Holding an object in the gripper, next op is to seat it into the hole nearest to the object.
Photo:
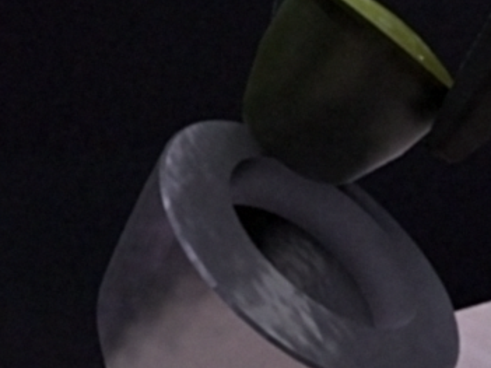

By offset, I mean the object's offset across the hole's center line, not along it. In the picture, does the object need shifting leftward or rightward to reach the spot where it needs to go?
It needs shifting rightward.

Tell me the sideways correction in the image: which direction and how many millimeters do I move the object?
Right, 18 mm

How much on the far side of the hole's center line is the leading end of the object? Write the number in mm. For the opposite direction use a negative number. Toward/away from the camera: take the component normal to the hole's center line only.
23

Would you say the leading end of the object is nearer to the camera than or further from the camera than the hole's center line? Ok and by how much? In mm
23 mm further

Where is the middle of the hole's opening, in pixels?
(331, 233)

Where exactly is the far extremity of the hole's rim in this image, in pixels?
(348, 196)

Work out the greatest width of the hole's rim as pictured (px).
233

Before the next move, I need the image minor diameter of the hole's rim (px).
103

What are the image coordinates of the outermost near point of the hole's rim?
(304, 294)

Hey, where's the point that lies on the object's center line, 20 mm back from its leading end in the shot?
(342, 84)

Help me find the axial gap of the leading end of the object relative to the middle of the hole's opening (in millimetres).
0

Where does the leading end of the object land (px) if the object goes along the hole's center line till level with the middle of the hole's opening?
(289, 149)

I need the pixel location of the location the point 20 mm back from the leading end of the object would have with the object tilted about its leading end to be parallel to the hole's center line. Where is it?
(341, 83)

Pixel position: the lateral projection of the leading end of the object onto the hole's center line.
(332, 232)
